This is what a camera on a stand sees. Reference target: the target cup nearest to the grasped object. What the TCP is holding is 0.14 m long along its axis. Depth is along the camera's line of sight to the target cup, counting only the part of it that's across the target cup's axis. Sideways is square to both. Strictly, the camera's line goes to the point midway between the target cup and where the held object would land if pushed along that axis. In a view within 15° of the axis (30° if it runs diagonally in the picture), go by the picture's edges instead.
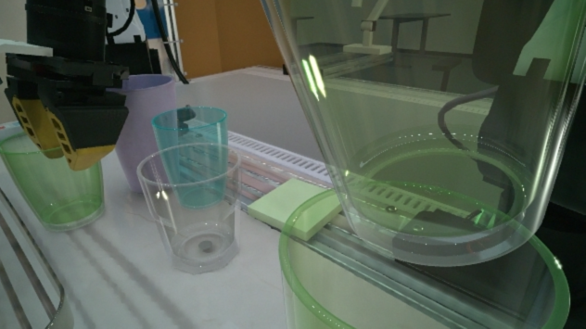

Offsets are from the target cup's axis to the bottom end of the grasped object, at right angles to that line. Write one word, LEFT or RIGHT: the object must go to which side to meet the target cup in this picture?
LEFT
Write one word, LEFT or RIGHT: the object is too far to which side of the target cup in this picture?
RIGHT
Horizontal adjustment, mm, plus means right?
-5.5 mm
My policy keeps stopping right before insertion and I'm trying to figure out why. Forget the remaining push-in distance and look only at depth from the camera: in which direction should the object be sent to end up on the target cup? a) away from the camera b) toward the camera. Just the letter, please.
b
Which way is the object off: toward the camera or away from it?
Away from the camera, 14.3 mm.
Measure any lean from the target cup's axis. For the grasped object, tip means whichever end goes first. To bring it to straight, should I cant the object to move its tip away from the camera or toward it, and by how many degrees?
Tip toward the camera, 11.2°
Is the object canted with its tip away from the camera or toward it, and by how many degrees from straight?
Tip away from the camera, 11.2°
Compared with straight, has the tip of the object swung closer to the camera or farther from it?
farther
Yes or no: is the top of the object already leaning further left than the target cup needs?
yes
